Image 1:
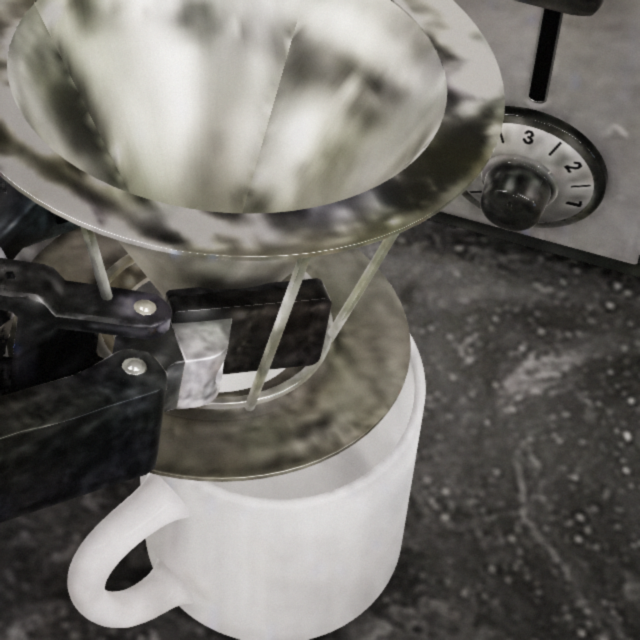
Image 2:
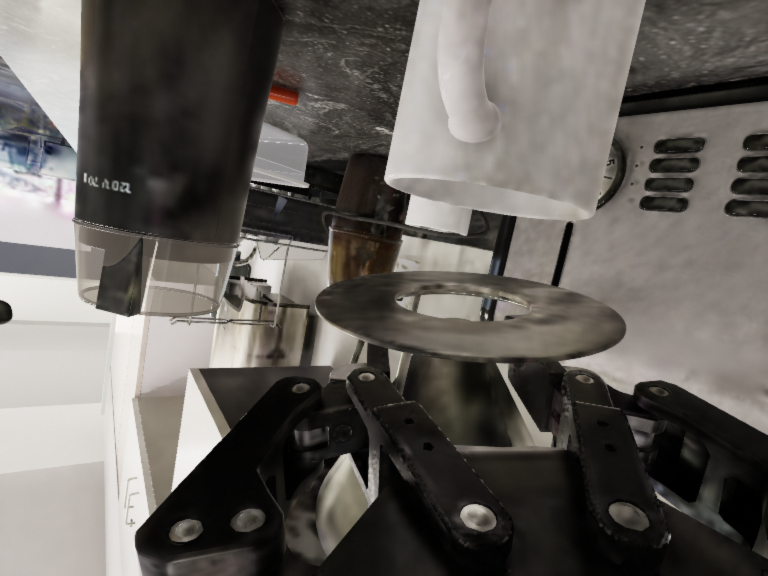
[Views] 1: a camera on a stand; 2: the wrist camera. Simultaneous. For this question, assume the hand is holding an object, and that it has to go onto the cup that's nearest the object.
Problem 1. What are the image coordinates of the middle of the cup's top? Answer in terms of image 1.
x=279, y=379
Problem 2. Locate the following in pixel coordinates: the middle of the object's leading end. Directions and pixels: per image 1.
x=209, y=331
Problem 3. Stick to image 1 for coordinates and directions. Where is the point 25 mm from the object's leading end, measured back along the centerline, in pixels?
x=216, y=256
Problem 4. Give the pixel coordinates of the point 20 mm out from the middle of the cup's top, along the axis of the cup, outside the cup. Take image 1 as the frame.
x=280, y=336
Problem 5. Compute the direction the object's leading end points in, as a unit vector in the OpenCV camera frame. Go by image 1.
[-0.10, 0.72, 0.69]
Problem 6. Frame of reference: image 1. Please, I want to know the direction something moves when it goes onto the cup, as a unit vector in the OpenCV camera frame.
[-0.04, 0.58, 0.81]
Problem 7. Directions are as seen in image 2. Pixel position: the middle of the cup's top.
x=483, y=200
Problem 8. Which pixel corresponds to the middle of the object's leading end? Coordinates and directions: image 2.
x=461, y=299
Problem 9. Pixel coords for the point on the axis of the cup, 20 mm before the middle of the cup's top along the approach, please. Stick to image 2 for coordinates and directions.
x=472, y=252
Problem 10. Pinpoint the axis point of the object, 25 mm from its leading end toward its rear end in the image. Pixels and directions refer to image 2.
x=456, y=366
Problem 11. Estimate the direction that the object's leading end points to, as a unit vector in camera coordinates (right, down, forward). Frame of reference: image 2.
[0.03, -0.97, -0.24]
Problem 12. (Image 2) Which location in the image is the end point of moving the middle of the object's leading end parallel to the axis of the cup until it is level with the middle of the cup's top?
x=484, y=193
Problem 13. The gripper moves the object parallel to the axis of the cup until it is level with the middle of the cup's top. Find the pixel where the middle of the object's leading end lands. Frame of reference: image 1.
x=210, y=412
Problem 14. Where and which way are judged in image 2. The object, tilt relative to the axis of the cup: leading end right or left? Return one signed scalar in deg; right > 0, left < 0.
-8
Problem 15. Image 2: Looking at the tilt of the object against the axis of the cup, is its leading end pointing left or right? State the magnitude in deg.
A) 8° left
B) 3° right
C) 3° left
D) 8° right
A
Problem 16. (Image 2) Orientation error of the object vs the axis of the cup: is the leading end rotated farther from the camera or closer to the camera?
closer
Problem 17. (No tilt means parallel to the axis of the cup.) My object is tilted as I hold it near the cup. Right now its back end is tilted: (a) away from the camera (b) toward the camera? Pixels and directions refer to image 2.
a
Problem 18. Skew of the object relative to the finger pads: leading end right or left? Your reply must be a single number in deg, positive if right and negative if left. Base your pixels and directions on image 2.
0
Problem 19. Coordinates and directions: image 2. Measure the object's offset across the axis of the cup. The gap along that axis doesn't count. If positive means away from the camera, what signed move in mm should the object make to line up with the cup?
+20.9 mm
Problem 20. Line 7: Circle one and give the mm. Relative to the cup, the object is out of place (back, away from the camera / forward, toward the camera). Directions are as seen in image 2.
Forward, toward the camera, 20.9 mm
